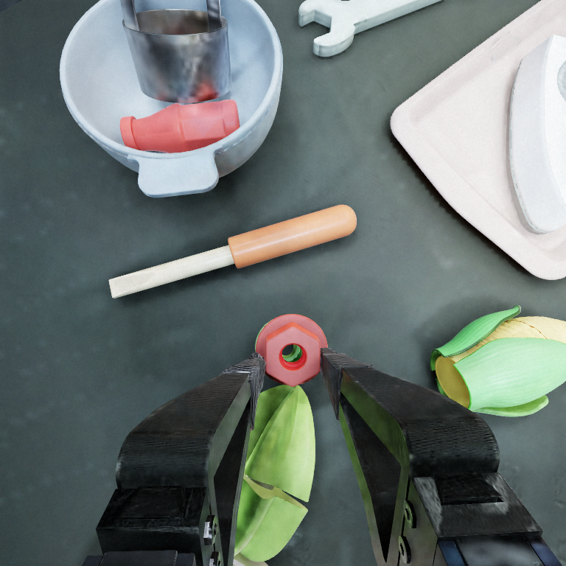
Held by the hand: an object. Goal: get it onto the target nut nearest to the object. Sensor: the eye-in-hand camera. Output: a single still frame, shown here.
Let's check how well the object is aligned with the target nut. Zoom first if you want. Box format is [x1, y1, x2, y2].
[220, 280, 360, 420]
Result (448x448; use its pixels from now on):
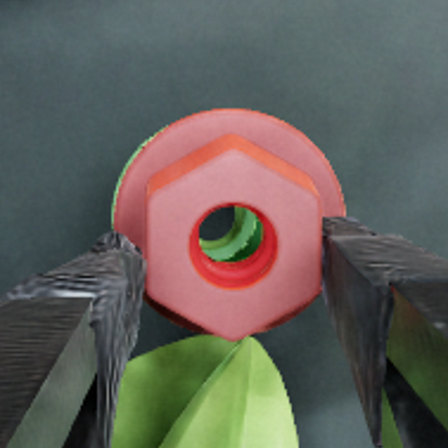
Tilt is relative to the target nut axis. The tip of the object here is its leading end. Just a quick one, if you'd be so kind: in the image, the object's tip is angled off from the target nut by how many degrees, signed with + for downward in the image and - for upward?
-16°
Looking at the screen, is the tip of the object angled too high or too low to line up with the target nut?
Too high
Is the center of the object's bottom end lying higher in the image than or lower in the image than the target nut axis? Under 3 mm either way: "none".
none
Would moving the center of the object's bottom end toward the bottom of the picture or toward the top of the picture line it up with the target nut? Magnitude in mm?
1 mm up
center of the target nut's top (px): [209, 213]
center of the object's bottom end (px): [229, 221]
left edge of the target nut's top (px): [110, 213]
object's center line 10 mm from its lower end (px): [232, 240]
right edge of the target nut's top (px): [308, 213]
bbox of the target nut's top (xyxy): [111, 115, 308, 315]
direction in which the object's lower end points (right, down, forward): [-0.02, -0.06, 1.00]
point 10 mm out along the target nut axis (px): [209, 212]
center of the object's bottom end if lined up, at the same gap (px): [208, 211]
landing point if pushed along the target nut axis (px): [227, 222]
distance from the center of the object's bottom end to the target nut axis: 3 mm
